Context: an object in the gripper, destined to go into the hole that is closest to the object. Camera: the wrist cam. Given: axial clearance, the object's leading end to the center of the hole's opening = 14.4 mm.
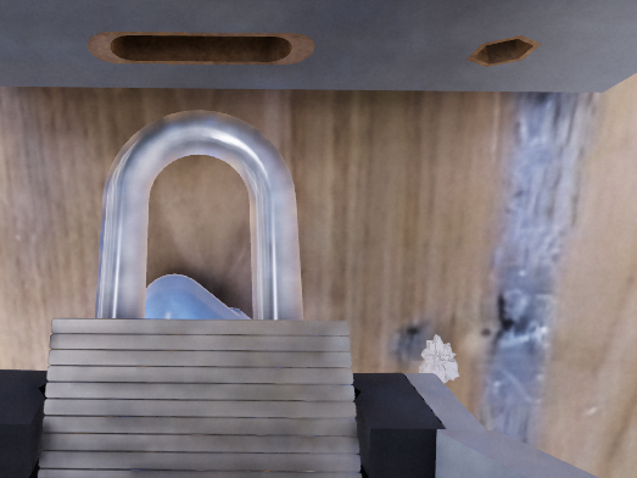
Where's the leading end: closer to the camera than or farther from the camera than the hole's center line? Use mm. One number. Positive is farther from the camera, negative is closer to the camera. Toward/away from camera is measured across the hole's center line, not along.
-2.9
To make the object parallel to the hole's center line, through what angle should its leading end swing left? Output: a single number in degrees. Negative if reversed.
-0.4
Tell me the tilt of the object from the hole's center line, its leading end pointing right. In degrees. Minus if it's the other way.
-0.4
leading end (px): (199, 111)
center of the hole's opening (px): (200, 49)
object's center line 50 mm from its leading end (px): (198, 417)
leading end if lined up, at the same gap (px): (200, 117)
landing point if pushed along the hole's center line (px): (199, 42)
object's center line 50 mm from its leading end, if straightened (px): (196, 416)
